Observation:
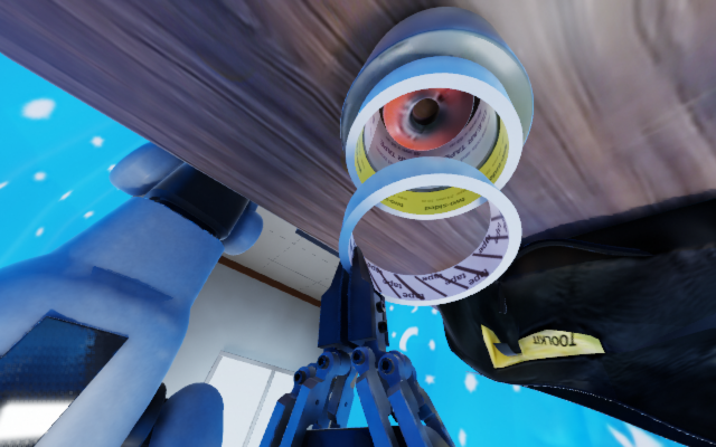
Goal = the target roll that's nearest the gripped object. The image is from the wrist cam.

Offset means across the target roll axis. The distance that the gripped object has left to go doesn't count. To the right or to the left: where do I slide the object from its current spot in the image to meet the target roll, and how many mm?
To the right, 1 mm
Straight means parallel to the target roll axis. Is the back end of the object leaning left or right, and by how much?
Right, 11°
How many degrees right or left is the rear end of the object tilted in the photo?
11° right.
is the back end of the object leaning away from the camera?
no
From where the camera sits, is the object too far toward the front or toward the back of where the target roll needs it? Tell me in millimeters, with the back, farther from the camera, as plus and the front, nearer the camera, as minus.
+33 mm
